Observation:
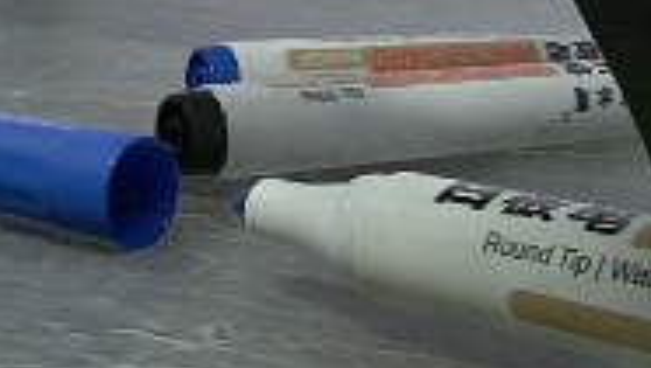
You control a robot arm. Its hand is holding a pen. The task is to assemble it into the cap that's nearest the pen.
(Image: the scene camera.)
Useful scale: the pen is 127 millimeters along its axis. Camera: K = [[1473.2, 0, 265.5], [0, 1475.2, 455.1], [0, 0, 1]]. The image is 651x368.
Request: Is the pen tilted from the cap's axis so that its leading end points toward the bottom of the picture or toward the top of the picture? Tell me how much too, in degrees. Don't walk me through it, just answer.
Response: 1° up

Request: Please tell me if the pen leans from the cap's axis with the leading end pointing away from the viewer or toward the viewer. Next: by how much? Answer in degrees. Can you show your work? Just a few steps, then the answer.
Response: Leading end at (234, 202)
50 mm back along its center line: (614, 287)
If it were straight, that would be at (650, 280)
The difference has a component of 28.0 px toward the viewer
At about 3.93 px/mm, that's 28.0 / 3.93 = 7.1 mm
Its back end leans asin(7.1 / 50) = 8° that way, so its leading end points away from the viewer
Answer: 8° away

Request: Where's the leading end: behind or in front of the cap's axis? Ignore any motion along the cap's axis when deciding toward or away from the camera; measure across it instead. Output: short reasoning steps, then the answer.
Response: Leading end at (234, 202), cap at (143, 194)
Gap along the axis ≈ 17.3 mm
Pushed straight in, it lands at (121, 180)
Its miss has a component of 24.0 px toward the viewer
Scale that way ≈ 5.37 px/mm
Offset = 24.0 / 5.37 = 4.5 mm
Answer: In front

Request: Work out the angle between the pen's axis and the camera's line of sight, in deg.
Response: 45
